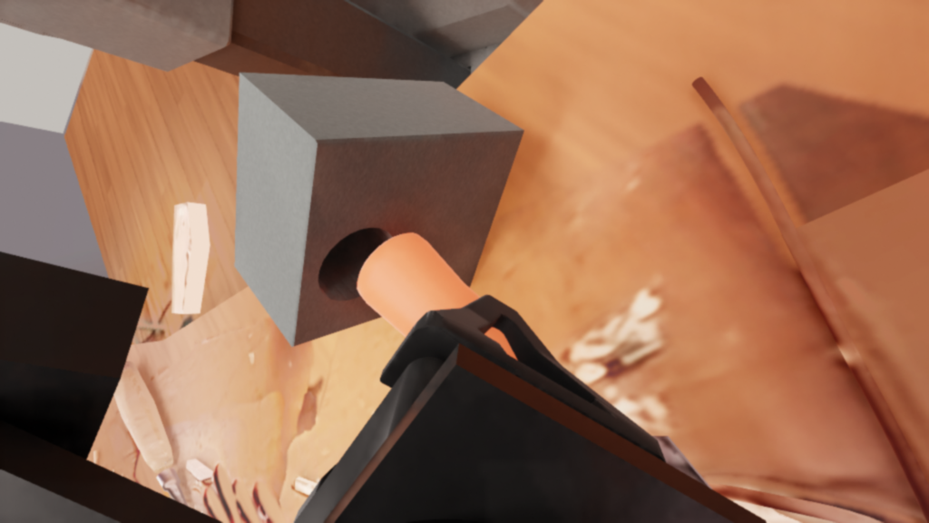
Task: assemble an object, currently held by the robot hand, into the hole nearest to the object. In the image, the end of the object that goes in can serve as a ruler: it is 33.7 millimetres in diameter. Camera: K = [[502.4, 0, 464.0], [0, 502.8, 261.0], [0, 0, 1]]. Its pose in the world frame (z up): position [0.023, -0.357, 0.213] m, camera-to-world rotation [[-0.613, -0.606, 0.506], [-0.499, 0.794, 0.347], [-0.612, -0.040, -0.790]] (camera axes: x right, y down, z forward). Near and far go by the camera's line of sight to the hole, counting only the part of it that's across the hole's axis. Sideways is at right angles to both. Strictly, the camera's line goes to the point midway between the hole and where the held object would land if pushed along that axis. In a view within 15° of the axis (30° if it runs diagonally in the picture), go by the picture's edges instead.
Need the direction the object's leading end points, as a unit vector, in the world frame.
[0.98, -0.04, 0.18]
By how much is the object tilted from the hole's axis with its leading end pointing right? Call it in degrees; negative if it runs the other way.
-0.4
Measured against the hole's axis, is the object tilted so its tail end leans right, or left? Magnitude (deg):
right, 0.4°
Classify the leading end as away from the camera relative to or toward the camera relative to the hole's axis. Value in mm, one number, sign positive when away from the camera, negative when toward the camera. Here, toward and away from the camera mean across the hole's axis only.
5.3
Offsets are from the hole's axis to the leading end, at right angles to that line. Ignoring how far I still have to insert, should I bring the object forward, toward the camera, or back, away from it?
I should bring it forward.
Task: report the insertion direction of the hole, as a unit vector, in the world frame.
[1.00, 0.06, 0.00]
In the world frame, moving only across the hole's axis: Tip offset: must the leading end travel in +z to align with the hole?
yes
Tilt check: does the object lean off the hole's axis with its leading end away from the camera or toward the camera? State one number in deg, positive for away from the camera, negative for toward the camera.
-11.8
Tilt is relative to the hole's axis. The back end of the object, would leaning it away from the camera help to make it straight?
No
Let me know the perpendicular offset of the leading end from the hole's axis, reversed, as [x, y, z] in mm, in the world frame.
[-0.3, 5.0, 9.1]
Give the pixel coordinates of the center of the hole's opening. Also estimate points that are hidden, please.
[358, 265]
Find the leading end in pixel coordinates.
[386, 261]
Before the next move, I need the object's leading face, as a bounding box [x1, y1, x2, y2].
[355, 230, 416, 291]
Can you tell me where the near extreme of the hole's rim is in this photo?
[336, 243]
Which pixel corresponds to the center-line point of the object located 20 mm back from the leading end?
[419, 294]
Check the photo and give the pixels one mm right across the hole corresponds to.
2.6
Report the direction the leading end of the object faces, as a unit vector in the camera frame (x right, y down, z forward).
[-0.69, -0.63, 0.34]
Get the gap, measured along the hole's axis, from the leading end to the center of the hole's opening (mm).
4.1 mm
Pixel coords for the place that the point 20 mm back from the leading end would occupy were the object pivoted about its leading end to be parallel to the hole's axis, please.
[416, 291]
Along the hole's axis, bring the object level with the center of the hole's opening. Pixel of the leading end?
[381, 256]
